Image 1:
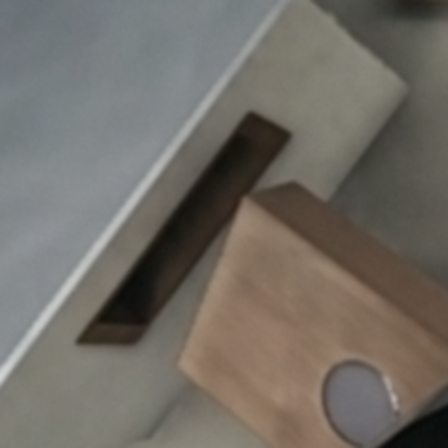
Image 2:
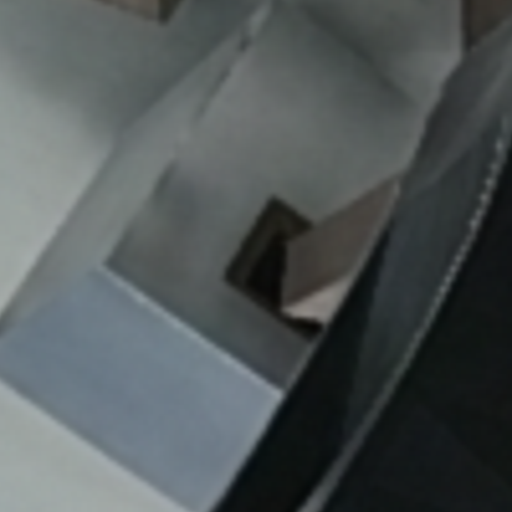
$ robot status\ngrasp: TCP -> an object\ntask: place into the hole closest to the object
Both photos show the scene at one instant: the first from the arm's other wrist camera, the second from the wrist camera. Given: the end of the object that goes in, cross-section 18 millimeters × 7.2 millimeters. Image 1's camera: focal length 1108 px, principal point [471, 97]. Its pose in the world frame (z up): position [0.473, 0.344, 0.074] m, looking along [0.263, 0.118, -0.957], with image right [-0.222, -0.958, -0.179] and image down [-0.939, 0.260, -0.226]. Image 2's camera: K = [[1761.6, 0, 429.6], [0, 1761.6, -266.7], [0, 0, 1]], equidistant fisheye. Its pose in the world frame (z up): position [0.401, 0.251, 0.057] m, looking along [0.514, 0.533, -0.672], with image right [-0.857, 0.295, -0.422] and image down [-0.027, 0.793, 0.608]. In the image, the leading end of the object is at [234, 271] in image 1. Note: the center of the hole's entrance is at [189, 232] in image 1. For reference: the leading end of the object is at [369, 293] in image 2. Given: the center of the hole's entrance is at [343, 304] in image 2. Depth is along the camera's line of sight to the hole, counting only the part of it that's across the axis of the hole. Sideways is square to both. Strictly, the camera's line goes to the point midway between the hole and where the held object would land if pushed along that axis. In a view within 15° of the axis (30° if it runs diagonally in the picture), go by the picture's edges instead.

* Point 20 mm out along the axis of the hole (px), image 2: [439, 255]
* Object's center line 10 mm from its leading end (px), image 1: [320, 338]
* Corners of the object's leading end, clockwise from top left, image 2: [286, 241], [456, 273], [451, 343], [278, 313]
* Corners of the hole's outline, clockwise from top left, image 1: [238, 132], [275, 151], [145, 325], [95, 323]

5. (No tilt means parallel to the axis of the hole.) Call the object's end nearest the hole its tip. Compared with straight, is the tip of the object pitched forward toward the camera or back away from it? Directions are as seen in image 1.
The tip is pitched back away from the camera.

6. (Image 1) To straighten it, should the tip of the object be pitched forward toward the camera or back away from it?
The tip should be pitched forward toward the camera.
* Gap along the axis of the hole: 5.5 mm
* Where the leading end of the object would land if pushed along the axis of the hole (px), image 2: [345, 305]

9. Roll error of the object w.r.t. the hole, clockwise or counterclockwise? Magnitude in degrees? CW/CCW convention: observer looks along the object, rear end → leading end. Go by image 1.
25 degrees counterclockwise
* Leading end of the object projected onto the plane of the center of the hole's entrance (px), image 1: [188, 234]
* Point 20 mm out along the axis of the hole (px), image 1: [362, 375]
